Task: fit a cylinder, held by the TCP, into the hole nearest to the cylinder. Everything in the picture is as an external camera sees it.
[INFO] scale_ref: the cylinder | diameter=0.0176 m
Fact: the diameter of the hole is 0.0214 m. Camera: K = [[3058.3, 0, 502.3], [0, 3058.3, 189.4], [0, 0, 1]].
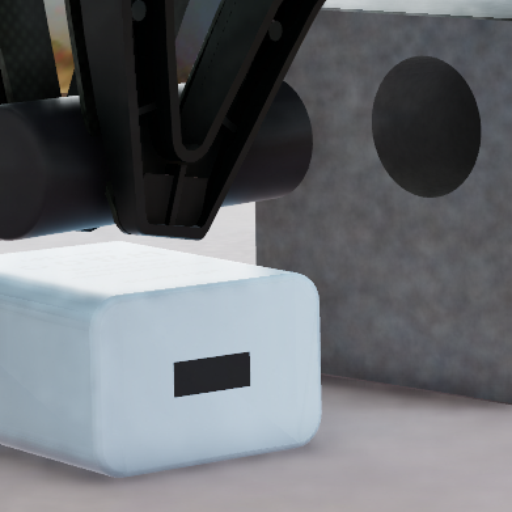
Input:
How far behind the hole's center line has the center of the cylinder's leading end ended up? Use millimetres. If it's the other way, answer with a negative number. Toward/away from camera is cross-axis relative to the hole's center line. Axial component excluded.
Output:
-1
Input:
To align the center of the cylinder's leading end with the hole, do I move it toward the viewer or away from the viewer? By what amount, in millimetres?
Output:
1 mm away
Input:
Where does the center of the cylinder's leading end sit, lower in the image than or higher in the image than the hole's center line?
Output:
Higher
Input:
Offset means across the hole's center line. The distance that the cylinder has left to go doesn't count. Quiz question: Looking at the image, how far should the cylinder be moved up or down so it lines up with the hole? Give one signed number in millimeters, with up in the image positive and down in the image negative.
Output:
-2 mm
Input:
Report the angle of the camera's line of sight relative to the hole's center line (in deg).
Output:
40
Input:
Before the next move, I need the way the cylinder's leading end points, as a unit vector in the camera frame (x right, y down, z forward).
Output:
[0.63, -0.11, 0.77]
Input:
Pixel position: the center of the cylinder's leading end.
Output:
(270,136)
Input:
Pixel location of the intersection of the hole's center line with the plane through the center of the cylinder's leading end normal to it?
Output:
(268,147)
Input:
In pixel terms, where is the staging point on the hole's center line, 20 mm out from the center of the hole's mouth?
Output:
(337,138)
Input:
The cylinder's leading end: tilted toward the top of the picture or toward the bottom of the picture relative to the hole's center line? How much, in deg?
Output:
0°
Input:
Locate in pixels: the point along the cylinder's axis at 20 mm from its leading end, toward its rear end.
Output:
(169,150)
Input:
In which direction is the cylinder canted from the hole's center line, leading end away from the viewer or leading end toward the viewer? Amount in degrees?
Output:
1° toward
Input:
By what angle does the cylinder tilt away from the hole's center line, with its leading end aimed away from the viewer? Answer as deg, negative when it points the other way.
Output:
-1
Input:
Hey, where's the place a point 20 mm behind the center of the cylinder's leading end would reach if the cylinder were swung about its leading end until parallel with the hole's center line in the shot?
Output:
(170,149)
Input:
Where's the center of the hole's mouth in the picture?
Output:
(425,126)
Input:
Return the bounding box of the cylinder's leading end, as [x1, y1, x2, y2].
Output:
[225, 74, 316, 197]
